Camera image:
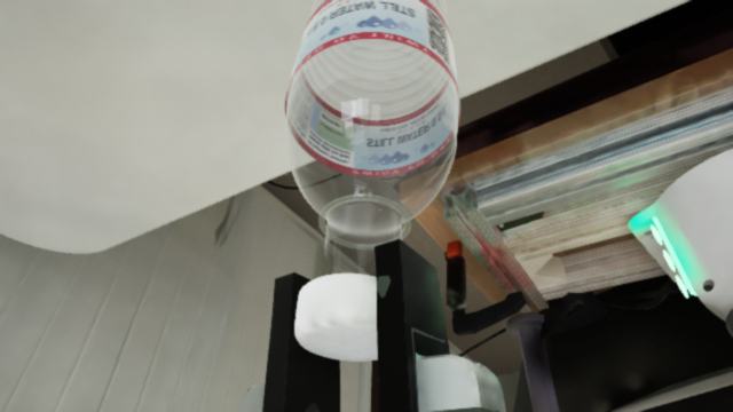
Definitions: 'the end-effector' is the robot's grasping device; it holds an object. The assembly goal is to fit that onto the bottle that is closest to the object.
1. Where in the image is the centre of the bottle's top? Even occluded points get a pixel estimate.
(363, 254)
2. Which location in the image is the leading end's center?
(353, 300)
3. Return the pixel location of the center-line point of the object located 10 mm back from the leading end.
(350, 337)
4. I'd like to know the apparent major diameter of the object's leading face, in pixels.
109
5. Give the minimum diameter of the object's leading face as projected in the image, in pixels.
50
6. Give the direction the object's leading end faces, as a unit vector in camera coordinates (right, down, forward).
[0.05, -0.77, 0.63]
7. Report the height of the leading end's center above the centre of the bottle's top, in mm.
15
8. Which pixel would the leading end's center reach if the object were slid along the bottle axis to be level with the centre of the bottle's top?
(356, 250)
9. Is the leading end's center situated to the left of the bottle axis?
yes
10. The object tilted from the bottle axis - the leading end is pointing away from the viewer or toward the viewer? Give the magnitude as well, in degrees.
1.3° away
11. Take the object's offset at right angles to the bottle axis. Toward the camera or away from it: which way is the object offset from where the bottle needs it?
Toward
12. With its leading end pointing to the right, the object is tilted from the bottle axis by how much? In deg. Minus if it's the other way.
0.7
